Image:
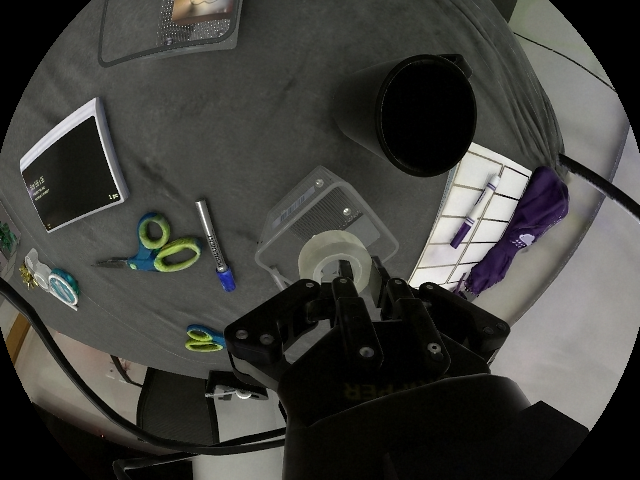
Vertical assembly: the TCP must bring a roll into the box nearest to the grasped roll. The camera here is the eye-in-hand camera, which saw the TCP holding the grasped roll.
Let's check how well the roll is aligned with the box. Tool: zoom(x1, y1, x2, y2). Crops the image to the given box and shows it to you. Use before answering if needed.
zoom(160, 100, 430, 370)
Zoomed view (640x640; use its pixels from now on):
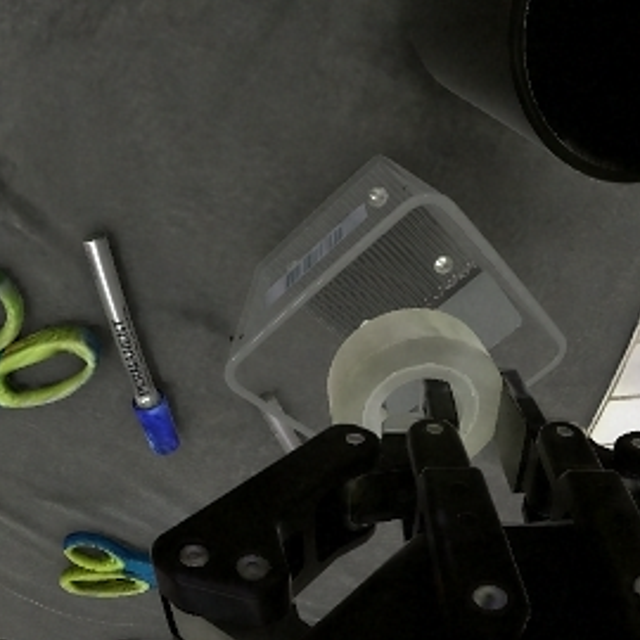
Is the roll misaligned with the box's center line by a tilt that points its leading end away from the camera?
Yes
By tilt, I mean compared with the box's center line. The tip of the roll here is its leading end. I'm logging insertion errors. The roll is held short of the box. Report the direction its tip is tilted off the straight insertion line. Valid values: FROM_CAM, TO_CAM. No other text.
FROM_CAM
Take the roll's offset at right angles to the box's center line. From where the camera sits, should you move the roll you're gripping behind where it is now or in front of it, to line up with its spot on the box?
Behind
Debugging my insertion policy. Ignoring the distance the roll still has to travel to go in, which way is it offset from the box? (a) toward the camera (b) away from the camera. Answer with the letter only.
a
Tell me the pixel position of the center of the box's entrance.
(408, 365)
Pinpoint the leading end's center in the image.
(412, 380)
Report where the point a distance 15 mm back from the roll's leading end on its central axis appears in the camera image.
(422, 406)
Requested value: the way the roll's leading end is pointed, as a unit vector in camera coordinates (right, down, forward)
[-0.14, -0.45, 0.88]
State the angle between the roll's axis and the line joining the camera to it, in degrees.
34.1°
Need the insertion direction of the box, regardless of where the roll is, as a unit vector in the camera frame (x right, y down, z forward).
[-0.19, -0.59, 0.79]
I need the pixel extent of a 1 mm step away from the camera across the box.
2.0
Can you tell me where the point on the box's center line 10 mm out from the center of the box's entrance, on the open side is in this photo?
(415, 383)
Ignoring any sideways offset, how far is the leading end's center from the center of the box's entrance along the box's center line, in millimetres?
19.7 mm
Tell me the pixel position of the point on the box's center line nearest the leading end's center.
(422, 402)
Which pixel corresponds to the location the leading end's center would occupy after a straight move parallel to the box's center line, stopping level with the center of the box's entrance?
(399, 344)
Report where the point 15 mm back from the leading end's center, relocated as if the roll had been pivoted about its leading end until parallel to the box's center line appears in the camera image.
(424, 412)
